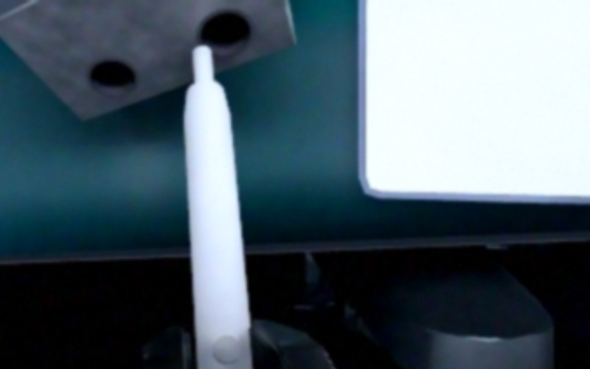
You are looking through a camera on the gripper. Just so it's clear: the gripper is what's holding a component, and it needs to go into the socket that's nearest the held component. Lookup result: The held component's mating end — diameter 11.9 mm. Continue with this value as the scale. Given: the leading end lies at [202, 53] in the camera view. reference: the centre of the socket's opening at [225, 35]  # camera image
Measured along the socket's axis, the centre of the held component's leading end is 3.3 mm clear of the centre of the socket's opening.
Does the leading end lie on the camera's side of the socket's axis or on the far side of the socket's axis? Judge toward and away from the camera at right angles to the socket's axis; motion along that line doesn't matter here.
Far side

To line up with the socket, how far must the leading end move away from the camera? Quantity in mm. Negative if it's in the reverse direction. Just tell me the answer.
-2.0

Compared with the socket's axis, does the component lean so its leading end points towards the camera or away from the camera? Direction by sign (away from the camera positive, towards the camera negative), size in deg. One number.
-1

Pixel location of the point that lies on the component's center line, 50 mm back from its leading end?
[213, 215]

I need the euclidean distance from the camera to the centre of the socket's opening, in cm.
14.6 cm

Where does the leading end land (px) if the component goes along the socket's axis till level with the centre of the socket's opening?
[201, 44]
